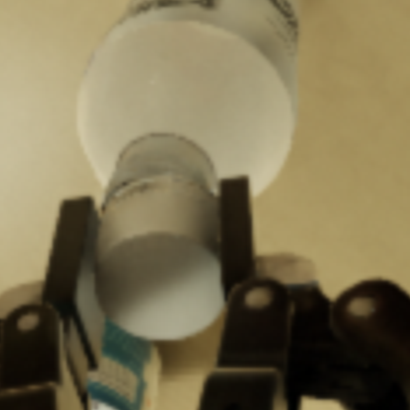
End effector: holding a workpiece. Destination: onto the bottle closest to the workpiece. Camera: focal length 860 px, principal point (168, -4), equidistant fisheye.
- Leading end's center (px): (166, 234)
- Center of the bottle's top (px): (151, 222)
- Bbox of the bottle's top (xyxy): [100, 178, 202, 263]
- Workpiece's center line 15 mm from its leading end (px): (162, 268)
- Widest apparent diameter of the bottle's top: 104 px
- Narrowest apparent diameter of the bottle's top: 83 px
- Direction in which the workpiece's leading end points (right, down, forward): [0.05, -0.26, 0.96]
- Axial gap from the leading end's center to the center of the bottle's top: 3 mm
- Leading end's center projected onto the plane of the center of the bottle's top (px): (168, 226)

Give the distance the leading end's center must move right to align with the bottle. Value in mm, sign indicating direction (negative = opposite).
-4

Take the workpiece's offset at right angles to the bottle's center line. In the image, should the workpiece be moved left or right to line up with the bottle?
Left

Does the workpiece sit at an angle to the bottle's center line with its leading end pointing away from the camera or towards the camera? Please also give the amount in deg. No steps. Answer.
5° away

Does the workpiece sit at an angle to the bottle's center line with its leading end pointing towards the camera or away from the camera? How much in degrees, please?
5° away
